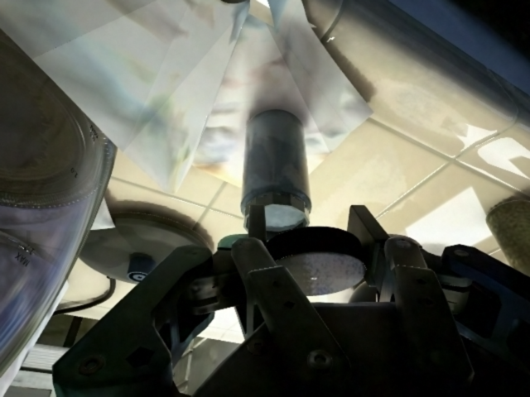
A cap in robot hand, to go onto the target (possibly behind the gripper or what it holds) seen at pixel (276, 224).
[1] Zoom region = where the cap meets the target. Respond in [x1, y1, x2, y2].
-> [200, 100, 430, 330]
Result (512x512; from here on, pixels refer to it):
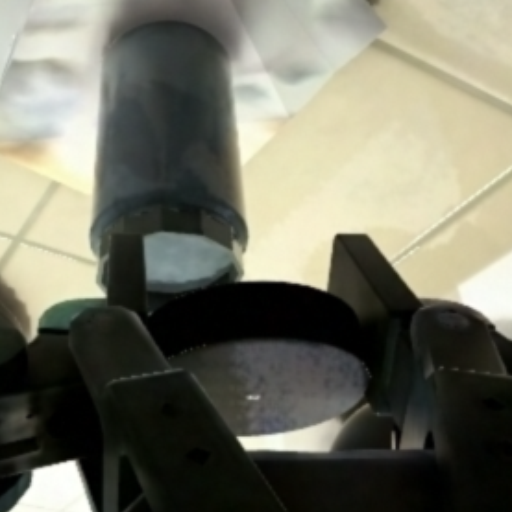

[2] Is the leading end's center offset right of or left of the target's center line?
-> right

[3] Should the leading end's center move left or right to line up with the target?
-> left

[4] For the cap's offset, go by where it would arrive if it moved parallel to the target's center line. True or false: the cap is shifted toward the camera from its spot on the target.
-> True

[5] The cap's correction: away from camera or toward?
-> Away from the camera.

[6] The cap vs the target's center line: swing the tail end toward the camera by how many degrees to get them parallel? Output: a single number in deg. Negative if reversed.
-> 3

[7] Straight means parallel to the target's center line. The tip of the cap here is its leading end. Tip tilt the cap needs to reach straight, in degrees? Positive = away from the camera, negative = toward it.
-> +3°

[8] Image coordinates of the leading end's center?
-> (246, 338)

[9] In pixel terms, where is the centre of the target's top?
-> (169, 277)

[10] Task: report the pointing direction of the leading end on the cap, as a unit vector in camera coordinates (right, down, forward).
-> [-0.01, -0.80, 0.60]

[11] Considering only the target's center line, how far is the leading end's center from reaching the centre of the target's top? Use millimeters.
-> 35 mm

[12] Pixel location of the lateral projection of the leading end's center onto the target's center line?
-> (171, 402)

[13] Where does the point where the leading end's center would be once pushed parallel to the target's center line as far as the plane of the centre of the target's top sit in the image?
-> (234, 205)
